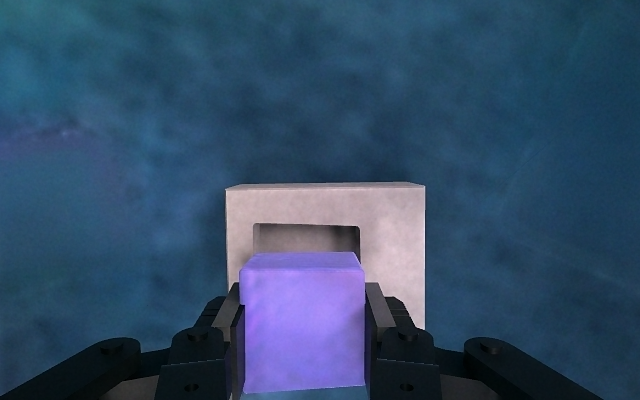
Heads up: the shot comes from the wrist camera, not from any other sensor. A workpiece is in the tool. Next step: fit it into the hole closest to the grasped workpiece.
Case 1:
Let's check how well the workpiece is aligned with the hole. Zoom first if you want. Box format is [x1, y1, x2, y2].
[200, 160, 430, 390]
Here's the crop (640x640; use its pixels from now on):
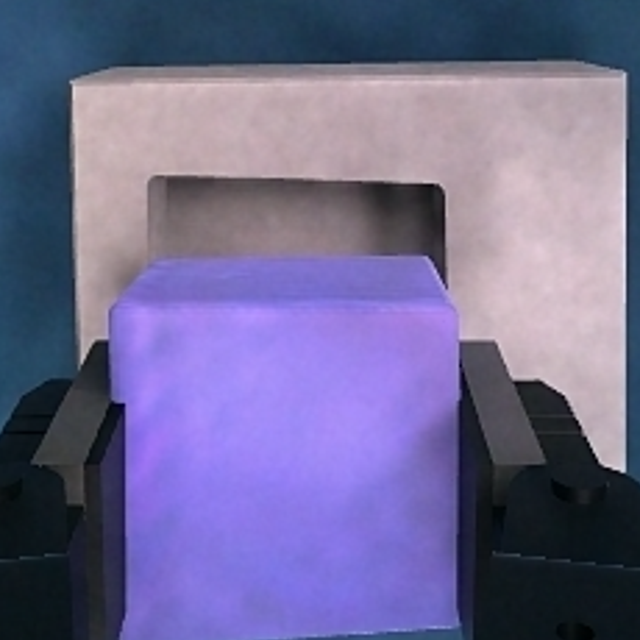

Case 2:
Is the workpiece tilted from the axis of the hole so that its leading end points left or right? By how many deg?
Left, 0.4°

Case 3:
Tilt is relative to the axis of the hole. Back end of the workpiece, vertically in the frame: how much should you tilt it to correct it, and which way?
1.8°, down

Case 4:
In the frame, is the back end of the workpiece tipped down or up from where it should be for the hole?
up

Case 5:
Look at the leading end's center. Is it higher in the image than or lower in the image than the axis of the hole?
Lower

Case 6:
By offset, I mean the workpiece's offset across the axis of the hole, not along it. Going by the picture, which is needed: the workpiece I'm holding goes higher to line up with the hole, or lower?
higher

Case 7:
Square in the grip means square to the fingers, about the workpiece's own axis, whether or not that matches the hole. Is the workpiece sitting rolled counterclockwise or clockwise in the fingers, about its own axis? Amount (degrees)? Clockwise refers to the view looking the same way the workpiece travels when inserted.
Counterclockwise, 2.8°
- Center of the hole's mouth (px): [297, 319]
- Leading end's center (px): [295, 385]
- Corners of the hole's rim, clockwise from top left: [141, 177], [447, 172], [450, 460], [149, 465]
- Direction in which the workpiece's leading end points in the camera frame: [-0.01, -0.05, 1.00]

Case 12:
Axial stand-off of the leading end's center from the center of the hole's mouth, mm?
Hard to tell when looking along the axis: about 7 to 27 mm. A side view would help.
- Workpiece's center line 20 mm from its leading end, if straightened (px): [291, 437]
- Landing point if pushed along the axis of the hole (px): [298, 358]
